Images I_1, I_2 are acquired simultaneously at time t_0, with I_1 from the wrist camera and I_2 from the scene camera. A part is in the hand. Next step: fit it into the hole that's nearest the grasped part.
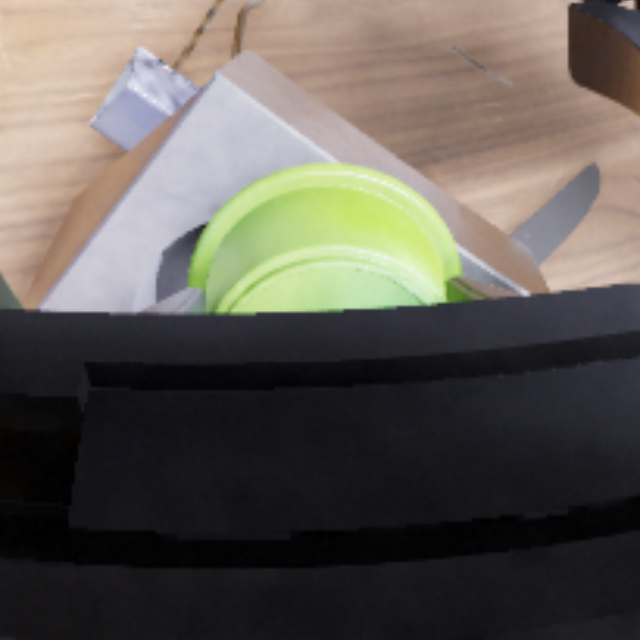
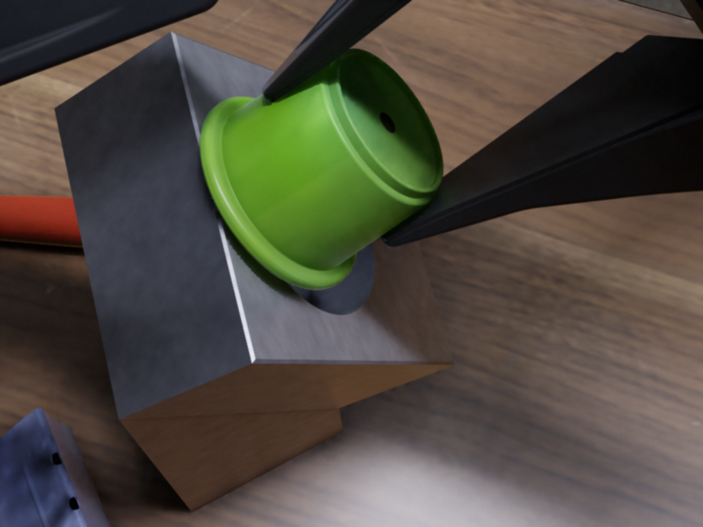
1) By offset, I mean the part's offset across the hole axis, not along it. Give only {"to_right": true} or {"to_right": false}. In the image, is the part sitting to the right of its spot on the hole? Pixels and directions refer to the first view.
{"to_right": true}
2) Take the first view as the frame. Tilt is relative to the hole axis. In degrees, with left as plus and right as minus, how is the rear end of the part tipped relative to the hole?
-5°
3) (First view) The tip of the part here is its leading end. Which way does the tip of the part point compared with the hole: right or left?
Left
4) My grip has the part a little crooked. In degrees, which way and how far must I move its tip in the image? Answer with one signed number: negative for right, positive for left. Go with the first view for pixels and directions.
-5°
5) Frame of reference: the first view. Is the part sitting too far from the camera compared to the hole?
No
